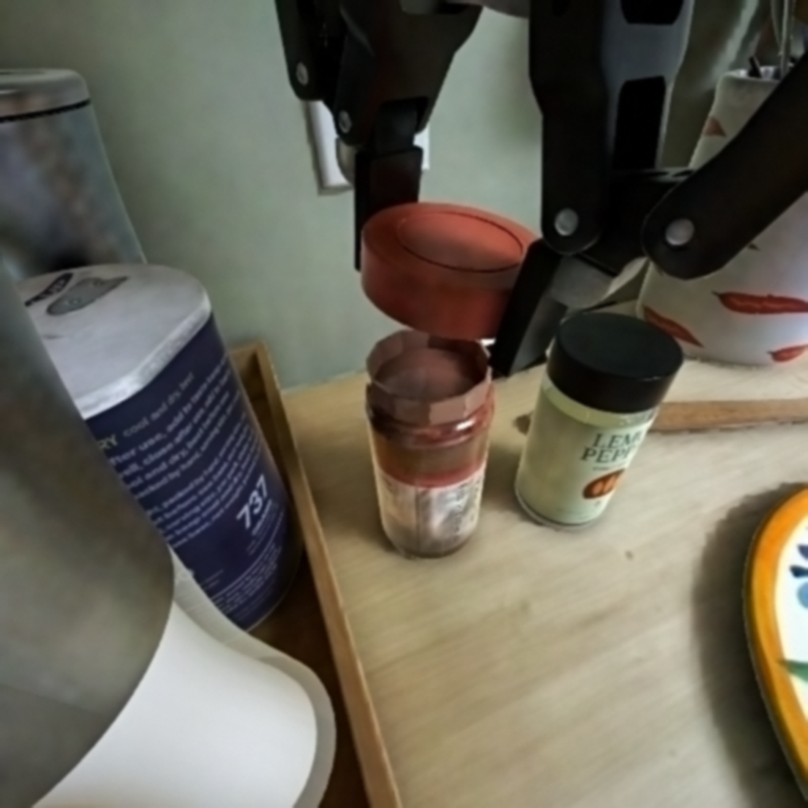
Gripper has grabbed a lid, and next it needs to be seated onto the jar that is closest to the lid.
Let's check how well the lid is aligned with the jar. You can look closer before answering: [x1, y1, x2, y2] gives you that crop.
[250, 200, 600, 550]
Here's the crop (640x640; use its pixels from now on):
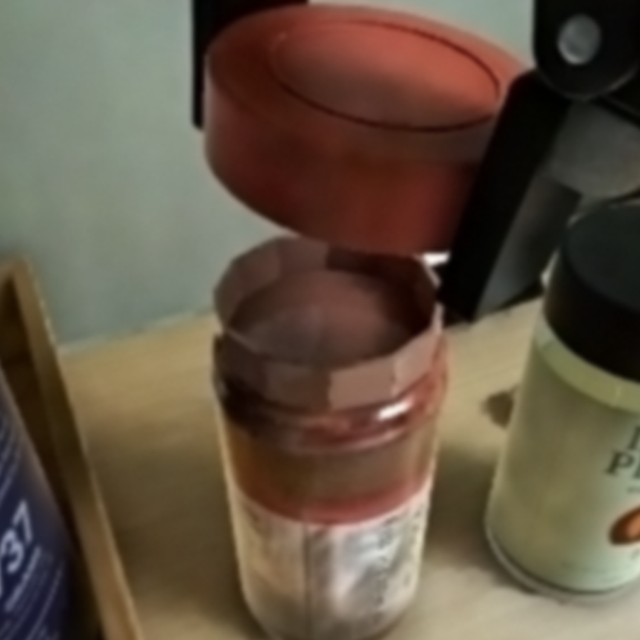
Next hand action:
Tilt the lid's rear end 9 degrees to the left and 2 degrees away from the viewer, pivoting on its lower end. Move the lid 6 mm to the left and 9 mm away from the viewer. Then push it straight on.
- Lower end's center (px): (366, 156)
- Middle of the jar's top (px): (328, 291)
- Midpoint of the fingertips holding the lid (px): (352, 214)
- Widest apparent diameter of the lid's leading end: 329 px
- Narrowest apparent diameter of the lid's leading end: 165 px
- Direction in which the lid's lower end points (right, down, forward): [-0.12, 0.69, 0.71]
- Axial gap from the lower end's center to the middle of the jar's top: 35 mm
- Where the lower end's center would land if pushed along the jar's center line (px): (358, 318)
